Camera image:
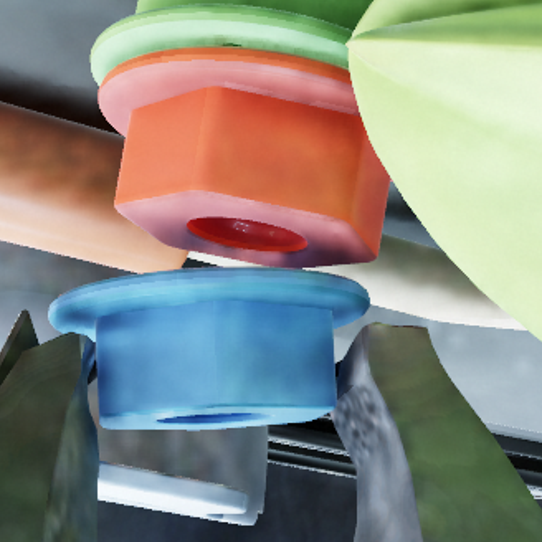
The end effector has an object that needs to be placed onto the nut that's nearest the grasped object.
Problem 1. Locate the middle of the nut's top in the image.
(247, 236)
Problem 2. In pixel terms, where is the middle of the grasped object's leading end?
(208, 299)
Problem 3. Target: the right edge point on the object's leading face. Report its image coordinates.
(367, 293)
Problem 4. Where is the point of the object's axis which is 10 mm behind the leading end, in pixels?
(212, 390)
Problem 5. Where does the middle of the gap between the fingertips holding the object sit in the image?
(212, 323)
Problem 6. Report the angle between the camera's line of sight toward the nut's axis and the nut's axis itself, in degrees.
76
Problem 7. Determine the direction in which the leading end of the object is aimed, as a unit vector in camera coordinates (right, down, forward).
[-0.04, -0.99, 0.16]
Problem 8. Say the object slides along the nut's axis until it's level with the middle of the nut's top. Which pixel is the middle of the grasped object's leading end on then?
(216, 252)
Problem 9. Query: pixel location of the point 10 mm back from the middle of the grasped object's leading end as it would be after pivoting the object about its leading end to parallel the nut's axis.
(192, 389)
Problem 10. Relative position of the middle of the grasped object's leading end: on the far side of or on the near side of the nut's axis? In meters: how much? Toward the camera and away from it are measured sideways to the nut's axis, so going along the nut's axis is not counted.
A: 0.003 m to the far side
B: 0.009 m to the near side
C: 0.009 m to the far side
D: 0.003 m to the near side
C
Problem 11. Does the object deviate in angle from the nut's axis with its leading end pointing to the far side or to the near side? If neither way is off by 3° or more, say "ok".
ok
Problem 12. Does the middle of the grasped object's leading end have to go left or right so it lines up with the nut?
Right
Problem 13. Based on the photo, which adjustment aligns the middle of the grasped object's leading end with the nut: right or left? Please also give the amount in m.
0.003 m right
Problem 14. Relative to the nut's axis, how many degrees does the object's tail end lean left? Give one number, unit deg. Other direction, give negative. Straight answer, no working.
-12
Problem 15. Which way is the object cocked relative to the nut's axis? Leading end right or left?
Left
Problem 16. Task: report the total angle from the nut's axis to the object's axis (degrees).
12
